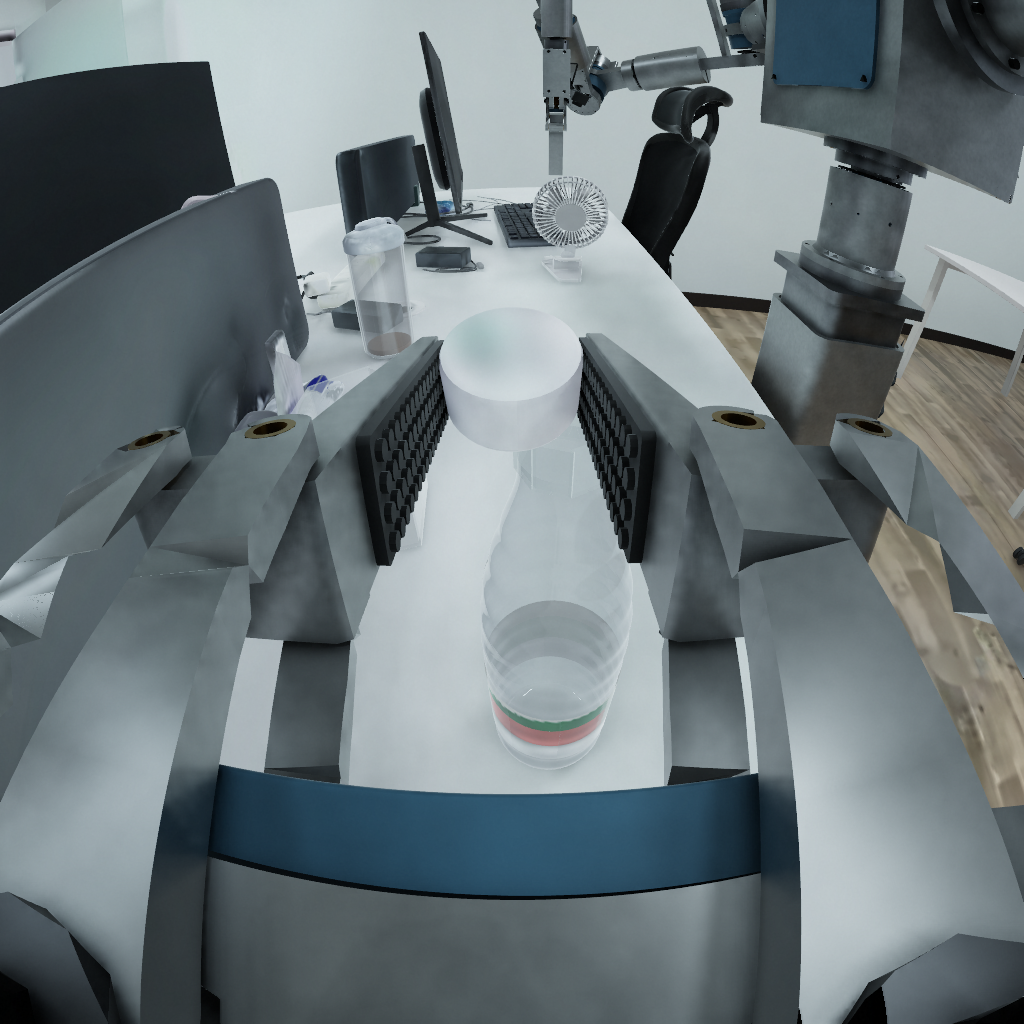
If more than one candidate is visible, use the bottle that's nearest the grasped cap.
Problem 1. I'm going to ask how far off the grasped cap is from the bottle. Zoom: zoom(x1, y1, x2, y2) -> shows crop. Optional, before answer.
zoom(400, 220, 740, 560)
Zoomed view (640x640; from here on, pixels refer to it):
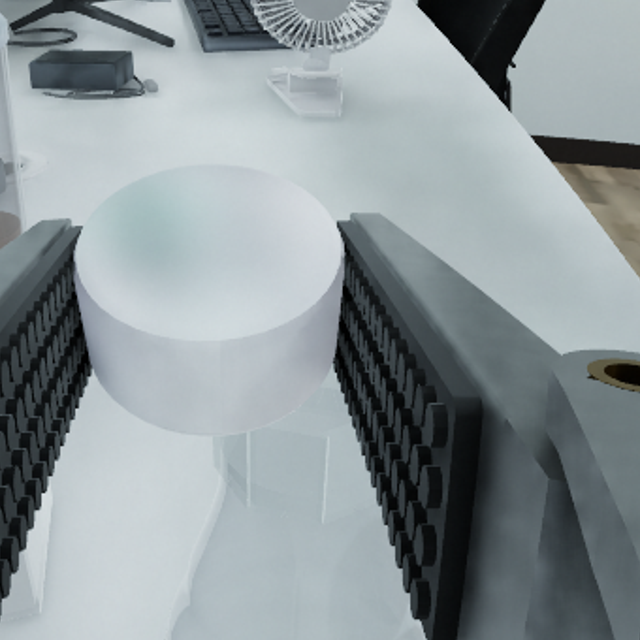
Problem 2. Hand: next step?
Tilt the grasped cap's tail end 16 deg to the far side, pivoting on its leading end. Shift the grasped cap 13.5 mm right. Then slide it straight on.
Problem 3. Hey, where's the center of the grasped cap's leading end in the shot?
(212, 344)
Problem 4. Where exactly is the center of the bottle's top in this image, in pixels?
(310, 376)
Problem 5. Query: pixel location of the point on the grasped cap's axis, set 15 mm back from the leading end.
(209, 264)
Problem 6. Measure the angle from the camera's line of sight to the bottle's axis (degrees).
56 deg
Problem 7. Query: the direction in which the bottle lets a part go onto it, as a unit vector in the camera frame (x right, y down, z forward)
[0.03, 0.71, 0.70]
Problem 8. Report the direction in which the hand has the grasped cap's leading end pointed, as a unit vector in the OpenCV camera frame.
[0.03, 0.50, 0.87]
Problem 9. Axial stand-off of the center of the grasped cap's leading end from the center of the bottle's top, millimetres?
5.8 mm
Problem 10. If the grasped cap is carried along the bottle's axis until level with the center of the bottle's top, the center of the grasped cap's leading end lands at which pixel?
(213, 379)
